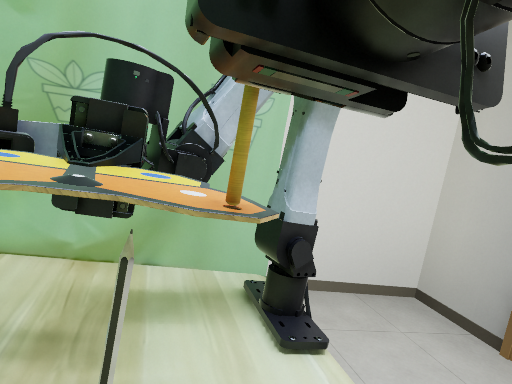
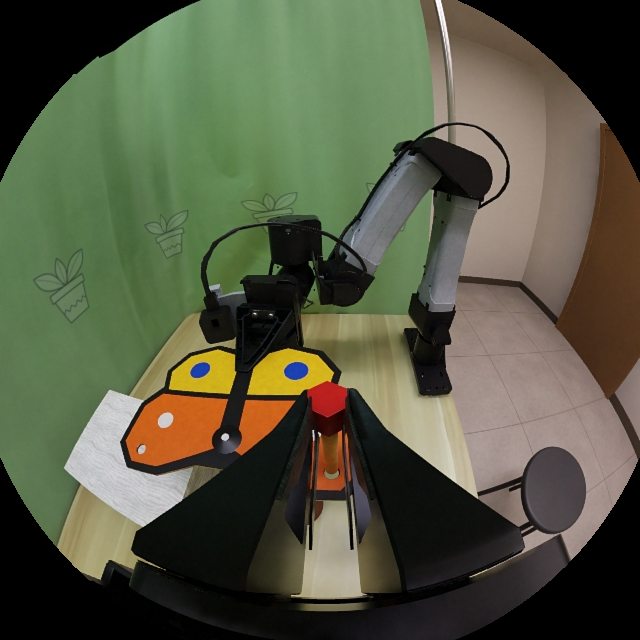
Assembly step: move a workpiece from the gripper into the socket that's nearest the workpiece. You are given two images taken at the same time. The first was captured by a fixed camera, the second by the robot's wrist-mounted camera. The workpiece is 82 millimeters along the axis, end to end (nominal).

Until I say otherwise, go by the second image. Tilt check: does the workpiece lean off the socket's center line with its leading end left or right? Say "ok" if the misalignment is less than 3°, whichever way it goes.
ok

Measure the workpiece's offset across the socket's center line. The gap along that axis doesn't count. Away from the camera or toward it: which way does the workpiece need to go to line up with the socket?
toward

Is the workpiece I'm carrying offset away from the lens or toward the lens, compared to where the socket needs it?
It's offset away from the lens.

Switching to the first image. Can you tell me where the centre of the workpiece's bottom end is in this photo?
(232, 204)

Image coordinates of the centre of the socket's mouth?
(232, 207)

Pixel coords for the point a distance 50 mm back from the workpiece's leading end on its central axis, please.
(248, 110)

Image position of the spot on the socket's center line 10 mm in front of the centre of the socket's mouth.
(235, 189)

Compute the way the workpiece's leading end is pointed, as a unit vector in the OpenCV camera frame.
[-0.17, 0.98, 0.12]

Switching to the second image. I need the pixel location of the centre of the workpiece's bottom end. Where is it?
(331, 469)

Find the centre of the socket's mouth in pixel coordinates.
(331, 472)

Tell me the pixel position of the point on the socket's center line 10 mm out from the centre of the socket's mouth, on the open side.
(331, 467)

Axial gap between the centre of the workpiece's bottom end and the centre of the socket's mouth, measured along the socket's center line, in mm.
1 mm

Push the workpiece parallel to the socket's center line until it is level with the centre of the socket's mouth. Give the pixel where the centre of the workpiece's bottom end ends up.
(331, 470)

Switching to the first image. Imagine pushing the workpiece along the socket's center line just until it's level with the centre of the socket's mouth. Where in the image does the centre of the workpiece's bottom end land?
(231, 206)

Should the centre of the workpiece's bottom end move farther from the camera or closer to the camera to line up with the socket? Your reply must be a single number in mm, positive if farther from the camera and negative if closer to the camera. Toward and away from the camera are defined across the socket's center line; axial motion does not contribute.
-2

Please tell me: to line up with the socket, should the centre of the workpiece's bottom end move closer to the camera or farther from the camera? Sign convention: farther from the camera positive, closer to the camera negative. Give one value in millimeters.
-2
